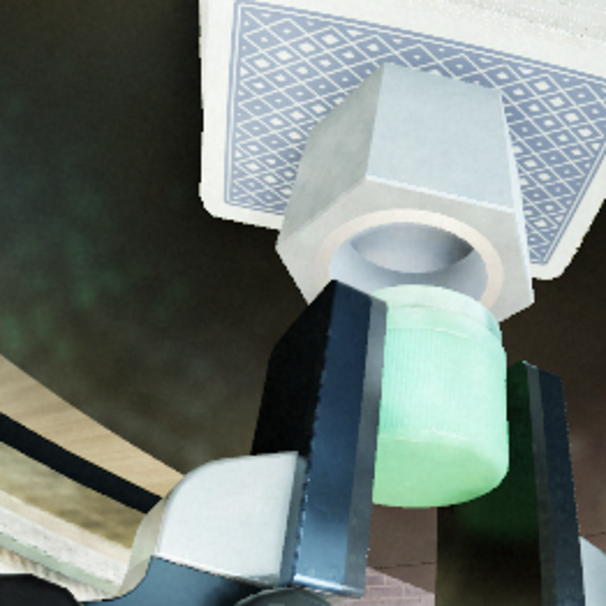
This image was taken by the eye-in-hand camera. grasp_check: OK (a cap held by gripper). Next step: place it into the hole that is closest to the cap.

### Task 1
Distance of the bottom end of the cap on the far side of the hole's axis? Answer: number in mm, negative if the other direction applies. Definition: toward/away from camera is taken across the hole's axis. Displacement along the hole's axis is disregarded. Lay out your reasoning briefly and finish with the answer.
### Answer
Leading end at (416,338), hole at (408,279)
Gap along the axis ≈ 14.3 mm
Pushed straight in, it lands at (420,267)
Its miss has a component of 12.8 px nearer to the camera
Scale that way ≈ 4.01 px/mm
Offset = 12.8 / 4.01 = 3.2 mm
Answer: -3.2

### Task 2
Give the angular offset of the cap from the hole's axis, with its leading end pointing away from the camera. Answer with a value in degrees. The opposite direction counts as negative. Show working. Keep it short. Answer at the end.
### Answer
Leading end at (416,338)
20 mm back along its center line: (410,460)
If it were straight, that would be at (408,460)
The difference has a component of 0.0 px nearer to the camera
At about 3.14 px/mm, that's 0.0 / 3.14 = 0.0 mm
Its tail end leans asin(0.0 / 20) = 0° that way
Answer: 0

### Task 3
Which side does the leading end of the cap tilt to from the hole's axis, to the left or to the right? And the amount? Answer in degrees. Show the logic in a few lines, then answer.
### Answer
Leading end at (416,338)
20 mm back along its center line: (410,460)
If it were straight, that would be at (408,460)
The difference has a component of 1.7 px to the right
At about 7.72 px/mm, that's 1.7 / 7.72 = 0.2 mm
Its tail end leans asin(0.2 / 20) = 1° that way, so its leading end points to the left
Answer: 1° left
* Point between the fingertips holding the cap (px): (416,361)
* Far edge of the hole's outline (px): (405,327)
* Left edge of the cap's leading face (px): (332,333)
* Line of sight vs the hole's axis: 49°
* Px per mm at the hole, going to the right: 6.0
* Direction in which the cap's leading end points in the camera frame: [0.06, -0.65, 0.76]
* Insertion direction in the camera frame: [0.07, -0.65, 0.76]
